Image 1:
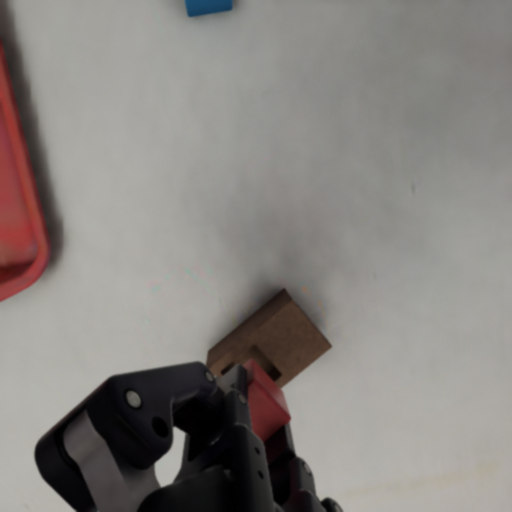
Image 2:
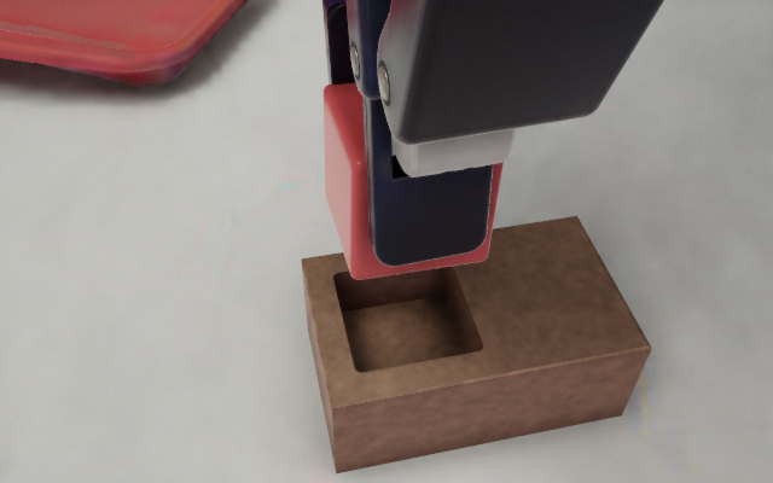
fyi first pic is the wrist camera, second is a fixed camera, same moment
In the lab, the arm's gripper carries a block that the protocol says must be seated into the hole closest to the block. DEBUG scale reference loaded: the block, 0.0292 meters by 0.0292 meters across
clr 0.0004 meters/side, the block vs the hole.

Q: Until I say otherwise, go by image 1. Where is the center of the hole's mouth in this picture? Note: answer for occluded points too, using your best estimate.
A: (251, 373)
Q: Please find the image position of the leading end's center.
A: (249, 390)
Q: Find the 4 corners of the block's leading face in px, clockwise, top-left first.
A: (214, 389), (251, 356), (284, 391), (247, 424)
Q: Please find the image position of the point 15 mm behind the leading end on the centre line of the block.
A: (250, 404)
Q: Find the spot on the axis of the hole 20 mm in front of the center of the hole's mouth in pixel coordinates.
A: (253, 390)
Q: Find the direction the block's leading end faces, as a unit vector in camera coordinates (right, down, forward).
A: [-0.06, -0.06, 1.00]
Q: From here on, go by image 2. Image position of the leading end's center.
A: (402, 228)
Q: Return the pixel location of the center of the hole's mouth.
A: (405, 310)
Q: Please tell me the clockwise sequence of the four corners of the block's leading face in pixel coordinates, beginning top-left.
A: (323, 196), (446, 181), (489, 263), (351, 284)
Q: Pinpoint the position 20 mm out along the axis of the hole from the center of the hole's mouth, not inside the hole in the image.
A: (408, 253)
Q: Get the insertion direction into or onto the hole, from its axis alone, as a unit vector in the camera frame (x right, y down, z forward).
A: [-0.02, 0.69, 0.72]
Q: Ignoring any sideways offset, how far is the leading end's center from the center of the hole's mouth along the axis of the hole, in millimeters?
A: 24.1 mm
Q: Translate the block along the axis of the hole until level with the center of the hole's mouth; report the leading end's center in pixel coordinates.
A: (399, 299)
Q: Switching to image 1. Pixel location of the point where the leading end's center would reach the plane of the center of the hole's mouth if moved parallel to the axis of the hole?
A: (247, 370)
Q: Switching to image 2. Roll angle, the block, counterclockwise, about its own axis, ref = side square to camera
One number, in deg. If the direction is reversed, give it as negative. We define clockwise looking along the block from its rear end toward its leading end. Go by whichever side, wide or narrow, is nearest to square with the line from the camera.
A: 18
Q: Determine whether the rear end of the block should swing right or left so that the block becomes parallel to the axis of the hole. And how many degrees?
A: 1° left
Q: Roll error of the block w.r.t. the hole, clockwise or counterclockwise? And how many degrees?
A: 2° counterclockwise
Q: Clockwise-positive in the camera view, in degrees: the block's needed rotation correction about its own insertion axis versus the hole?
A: 2°
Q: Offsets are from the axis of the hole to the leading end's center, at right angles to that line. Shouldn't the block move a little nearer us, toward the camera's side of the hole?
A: Yes
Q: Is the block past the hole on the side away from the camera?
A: Yes
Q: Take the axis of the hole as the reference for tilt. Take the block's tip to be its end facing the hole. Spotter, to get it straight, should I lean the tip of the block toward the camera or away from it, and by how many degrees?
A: Away from the camera, 5°
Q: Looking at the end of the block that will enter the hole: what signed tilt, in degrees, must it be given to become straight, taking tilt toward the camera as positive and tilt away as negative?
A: -5°
